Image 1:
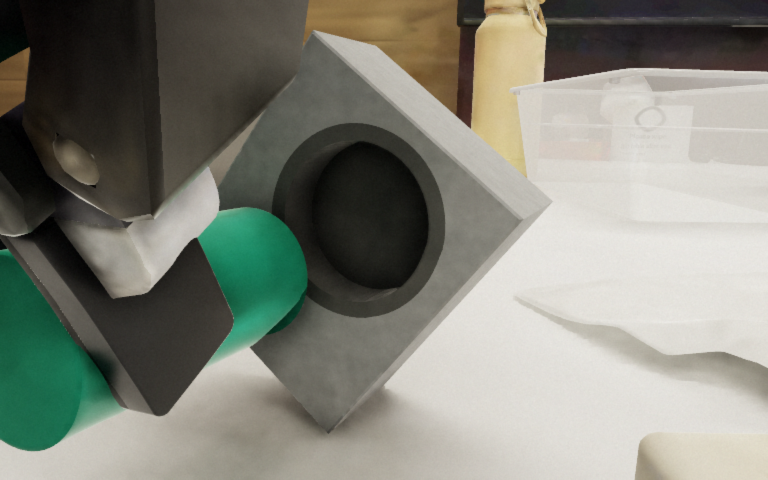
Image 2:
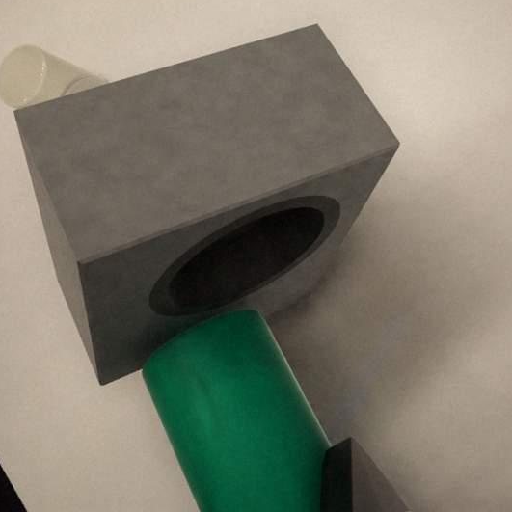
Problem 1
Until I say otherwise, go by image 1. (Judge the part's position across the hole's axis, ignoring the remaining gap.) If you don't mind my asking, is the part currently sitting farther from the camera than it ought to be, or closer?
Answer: farther
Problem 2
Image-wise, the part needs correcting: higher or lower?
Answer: Higher
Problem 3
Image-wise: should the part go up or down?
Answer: Up
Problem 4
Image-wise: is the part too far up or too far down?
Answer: Too far down
